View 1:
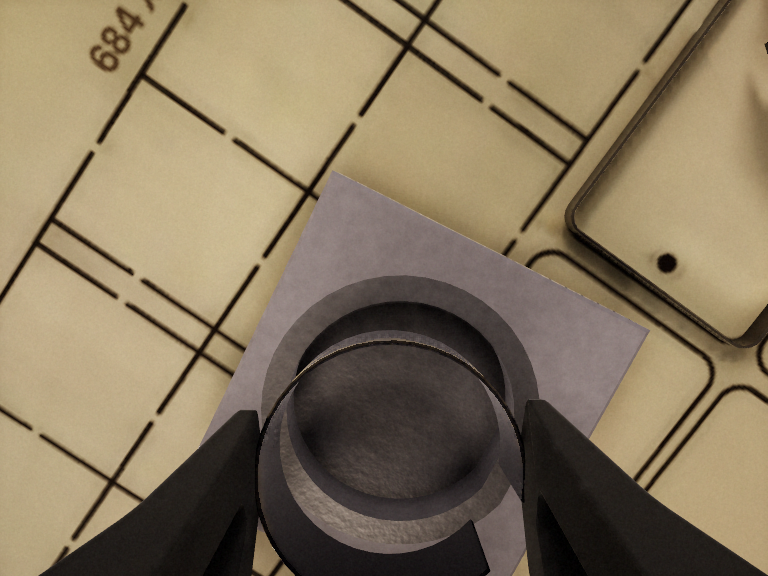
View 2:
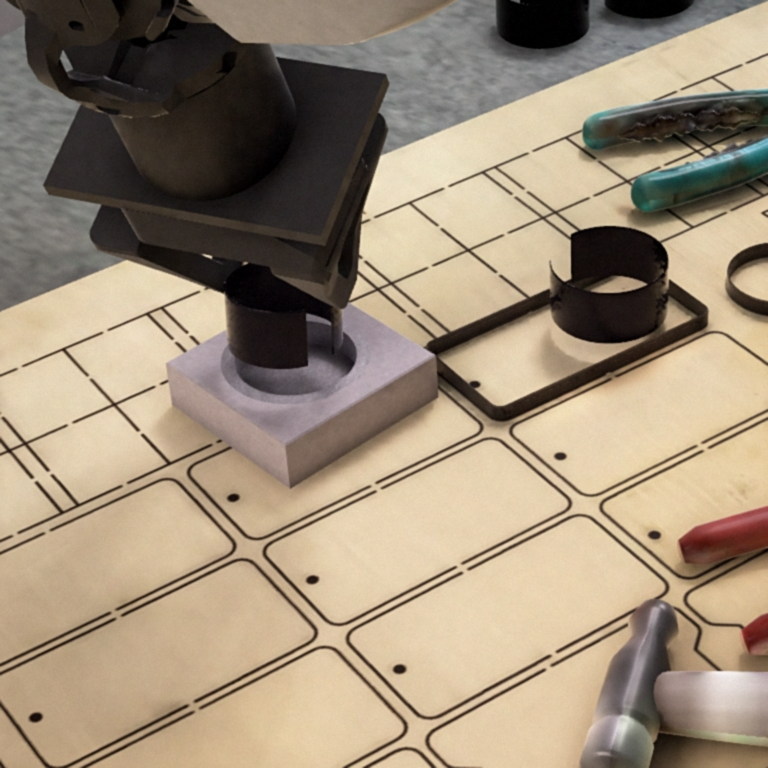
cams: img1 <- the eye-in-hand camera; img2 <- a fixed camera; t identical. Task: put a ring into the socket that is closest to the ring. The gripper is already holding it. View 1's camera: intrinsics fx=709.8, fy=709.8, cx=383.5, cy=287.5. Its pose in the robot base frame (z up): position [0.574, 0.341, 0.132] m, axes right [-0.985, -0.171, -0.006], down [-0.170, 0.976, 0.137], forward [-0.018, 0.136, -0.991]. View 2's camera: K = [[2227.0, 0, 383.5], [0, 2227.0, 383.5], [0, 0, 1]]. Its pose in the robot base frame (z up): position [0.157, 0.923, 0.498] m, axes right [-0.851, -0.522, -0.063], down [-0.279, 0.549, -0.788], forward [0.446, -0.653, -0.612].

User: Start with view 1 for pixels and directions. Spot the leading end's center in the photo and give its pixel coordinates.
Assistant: (389, 444)

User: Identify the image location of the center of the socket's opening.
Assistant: (400, 413)

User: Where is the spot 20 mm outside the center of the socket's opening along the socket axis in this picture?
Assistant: (402, 448)

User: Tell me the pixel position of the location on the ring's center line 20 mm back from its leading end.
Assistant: (390, 472)

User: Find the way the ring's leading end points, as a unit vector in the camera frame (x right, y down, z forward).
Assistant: [0.00, -0.01, 1.00]

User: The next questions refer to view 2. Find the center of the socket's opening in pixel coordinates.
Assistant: (295, 357)

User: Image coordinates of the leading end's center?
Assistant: (285, 339)

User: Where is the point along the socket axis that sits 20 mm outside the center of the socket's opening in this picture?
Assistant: (290, 314)

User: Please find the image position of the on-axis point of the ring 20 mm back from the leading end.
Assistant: (283, 292)

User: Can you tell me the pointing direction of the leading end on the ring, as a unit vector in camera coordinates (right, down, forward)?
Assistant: [0.01, 0.86, 0.52]

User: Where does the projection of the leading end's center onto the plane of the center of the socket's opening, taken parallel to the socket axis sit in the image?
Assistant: (287, 360)

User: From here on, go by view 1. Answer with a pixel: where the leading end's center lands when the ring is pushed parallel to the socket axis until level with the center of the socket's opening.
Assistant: (389, 426)

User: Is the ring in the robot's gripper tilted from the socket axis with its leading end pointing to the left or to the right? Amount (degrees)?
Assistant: 0°

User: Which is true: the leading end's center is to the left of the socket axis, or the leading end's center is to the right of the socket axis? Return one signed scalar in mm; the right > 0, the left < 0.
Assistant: -2

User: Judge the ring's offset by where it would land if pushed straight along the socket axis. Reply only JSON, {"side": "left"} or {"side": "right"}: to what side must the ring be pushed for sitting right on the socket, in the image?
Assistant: {"side": "right"}

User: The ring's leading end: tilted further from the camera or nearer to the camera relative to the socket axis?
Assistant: further

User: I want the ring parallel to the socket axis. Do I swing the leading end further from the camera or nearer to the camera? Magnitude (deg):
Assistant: nearer, 7°

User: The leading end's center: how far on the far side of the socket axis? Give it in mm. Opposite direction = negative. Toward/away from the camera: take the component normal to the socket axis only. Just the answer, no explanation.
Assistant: 3

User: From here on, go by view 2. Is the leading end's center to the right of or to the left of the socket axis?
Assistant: left

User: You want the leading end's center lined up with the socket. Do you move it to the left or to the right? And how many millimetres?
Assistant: right, 3 mm

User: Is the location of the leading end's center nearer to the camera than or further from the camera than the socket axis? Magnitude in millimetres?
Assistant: nearer, 1 mm
